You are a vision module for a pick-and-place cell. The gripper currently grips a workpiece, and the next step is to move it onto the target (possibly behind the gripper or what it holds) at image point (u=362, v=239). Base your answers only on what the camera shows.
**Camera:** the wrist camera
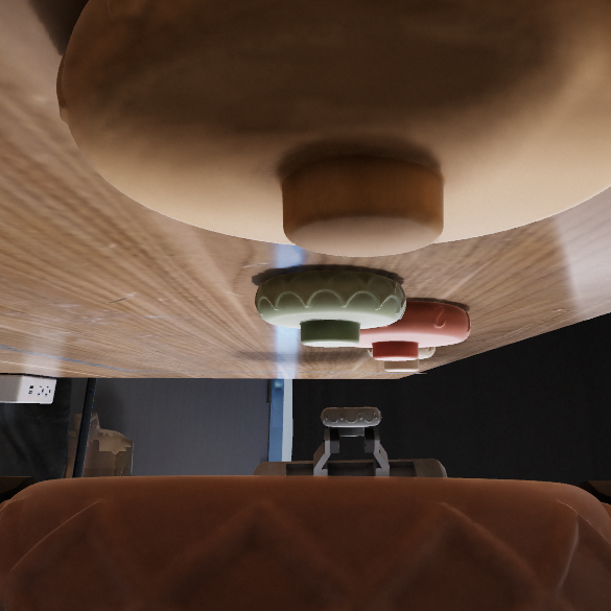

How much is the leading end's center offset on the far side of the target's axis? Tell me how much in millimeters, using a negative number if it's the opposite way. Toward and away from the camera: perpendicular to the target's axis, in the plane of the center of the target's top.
-4.3

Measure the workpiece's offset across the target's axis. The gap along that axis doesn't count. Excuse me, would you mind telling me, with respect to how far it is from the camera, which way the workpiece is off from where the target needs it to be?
Too near the camera

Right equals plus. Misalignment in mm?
-7.7 mm

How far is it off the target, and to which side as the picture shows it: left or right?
7.7 mm to the left

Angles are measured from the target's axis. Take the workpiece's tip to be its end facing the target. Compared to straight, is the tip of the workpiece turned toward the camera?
No

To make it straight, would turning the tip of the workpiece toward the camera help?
Yes

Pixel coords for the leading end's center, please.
(310, 484)

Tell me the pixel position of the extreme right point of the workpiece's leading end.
(573, 485)

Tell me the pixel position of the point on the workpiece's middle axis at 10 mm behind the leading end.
(308, 572)

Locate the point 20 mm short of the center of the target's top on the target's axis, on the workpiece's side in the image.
(364, 367)

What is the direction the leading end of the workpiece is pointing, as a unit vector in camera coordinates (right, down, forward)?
[0.01, -0.89, 0.45]

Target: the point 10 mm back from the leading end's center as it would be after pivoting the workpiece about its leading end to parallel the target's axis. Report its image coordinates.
(309, 570)

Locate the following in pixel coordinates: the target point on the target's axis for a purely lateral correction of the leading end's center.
(366, 480)

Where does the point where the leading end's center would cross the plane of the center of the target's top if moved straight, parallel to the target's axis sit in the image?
(314, 231)
